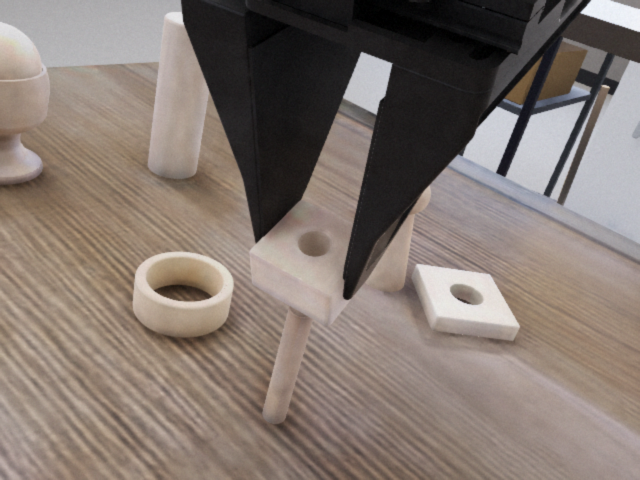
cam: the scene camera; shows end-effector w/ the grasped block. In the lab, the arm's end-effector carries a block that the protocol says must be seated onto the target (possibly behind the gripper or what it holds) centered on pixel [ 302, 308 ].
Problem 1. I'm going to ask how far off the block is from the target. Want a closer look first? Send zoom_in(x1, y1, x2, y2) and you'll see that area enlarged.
zoom_in(210, 210, 390, 390)
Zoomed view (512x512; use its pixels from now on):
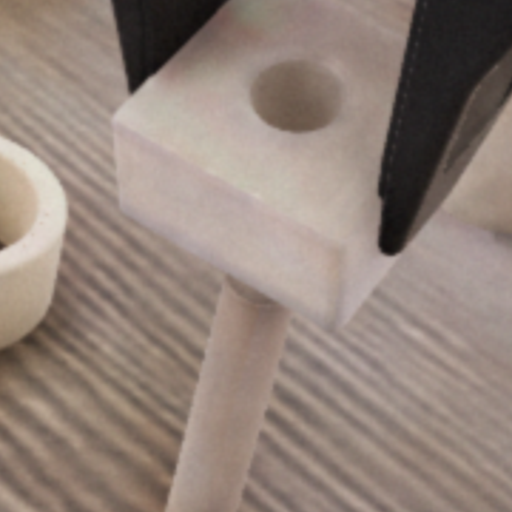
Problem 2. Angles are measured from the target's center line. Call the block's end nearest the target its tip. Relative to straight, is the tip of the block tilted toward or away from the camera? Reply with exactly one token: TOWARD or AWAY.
AWAY
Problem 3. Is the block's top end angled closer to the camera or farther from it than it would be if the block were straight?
It's angled closer to the camera.
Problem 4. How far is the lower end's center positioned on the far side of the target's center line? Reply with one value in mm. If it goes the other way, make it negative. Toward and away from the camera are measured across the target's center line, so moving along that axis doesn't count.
3.2
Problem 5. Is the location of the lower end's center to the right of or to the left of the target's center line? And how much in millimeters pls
Right, 0.7 mm
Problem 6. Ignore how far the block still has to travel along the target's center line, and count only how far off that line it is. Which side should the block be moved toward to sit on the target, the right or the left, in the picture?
left
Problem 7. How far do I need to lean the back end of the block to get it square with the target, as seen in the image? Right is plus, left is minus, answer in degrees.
9°
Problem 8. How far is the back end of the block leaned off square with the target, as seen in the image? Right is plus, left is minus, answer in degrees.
-9°
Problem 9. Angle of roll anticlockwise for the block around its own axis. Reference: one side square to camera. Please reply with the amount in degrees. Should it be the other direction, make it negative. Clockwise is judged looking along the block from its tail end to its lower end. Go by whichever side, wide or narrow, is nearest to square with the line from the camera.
-33
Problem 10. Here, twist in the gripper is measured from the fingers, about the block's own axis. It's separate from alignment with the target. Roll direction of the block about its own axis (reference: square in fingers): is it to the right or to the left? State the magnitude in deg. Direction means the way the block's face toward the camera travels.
0 degrees
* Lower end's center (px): (294, 187)
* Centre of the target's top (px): (263, 281)
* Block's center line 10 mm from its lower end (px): (295, 129)
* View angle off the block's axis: 39 degrees
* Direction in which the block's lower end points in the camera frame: [-0.02, 0.67, 0.74]
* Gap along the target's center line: 11.4 mm
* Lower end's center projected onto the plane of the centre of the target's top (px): (273, 267)
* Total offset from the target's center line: 3.2 mm
